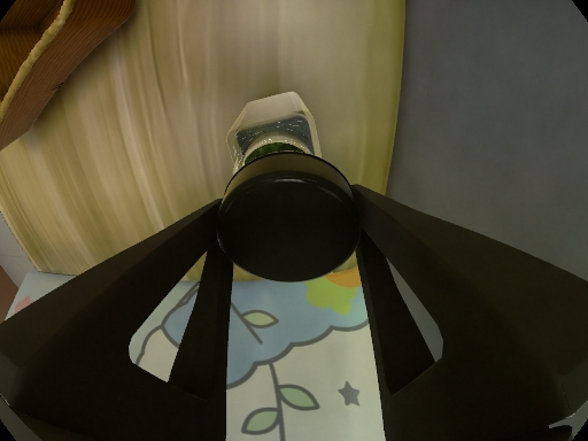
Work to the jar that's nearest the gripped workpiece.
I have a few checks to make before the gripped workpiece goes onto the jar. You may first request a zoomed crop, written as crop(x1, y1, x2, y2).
crop(200, 110, 400, 310)
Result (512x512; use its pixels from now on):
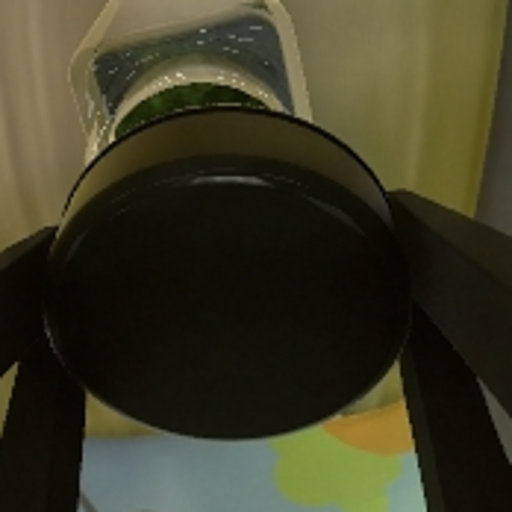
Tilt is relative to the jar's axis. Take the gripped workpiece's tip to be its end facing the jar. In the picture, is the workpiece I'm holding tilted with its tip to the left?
No
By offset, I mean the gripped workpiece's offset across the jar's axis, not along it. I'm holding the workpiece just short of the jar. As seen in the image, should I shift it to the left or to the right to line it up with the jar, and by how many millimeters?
To the left, 4 mm
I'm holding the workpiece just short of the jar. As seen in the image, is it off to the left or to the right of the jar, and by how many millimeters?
To the right, 4 mm
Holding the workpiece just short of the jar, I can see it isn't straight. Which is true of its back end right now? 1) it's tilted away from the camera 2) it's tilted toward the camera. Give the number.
1
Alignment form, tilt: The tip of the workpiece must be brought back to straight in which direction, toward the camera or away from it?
The tip must be brought back 2° away from the camera.
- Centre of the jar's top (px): [199, 179]
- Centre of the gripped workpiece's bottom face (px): [228, 262]
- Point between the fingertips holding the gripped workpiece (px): [228, 246]
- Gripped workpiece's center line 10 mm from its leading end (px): [227, 314]
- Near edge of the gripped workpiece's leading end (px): [224, 102]
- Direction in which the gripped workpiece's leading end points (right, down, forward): [0.00, -0.63, 0.78]
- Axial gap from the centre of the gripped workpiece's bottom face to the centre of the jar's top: 23 mm
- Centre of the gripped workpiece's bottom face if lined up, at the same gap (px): [200, 263]
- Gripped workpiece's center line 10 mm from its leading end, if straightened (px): [232, 312]
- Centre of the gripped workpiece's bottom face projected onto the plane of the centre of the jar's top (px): [222, 179]
